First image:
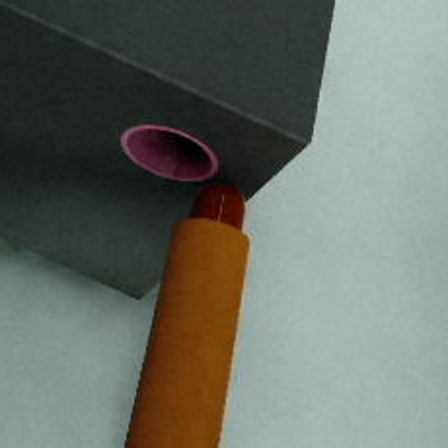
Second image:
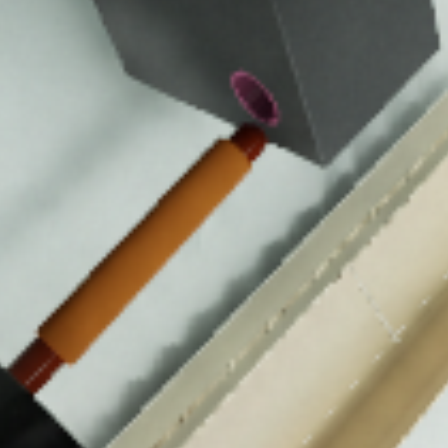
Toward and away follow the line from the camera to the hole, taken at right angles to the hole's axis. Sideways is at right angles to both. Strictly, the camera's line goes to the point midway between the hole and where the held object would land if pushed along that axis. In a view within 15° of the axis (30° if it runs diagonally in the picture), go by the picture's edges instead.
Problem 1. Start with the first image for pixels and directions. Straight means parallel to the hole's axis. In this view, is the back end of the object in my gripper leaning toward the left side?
No
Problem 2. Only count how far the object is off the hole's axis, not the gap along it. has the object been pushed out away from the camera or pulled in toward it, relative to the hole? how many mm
pushed out away from the camera, 3.5 mm
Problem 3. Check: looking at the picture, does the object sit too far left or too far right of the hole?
Too far right
